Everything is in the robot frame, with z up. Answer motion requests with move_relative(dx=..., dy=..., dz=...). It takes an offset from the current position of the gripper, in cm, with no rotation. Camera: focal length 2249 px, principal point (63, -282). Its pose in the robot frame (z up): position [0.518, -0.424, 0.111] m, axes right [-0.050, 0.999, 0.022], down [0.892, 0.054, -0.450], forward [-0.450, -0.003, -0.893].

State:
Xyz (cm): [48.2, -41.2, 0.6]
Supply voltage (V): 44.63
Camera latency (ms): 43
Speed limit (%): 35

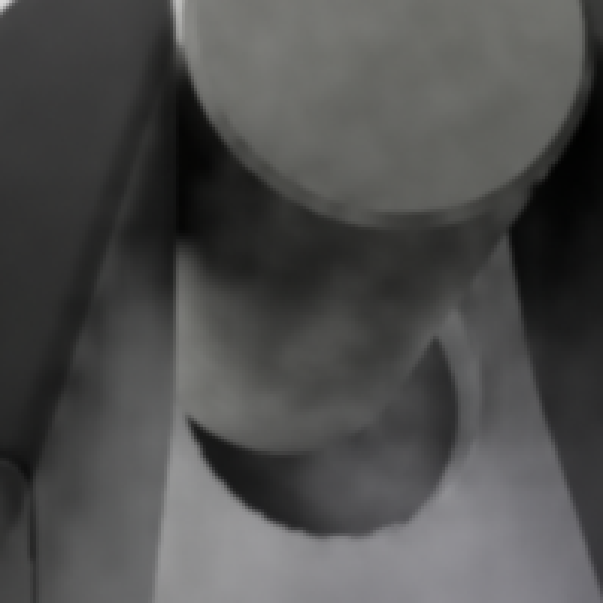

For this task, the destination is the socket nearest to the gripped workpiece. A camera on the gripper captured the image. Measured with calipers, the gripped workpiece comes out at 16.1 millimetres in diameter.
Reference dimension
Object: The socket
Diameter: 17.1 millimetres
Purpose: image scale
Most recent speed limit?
35%
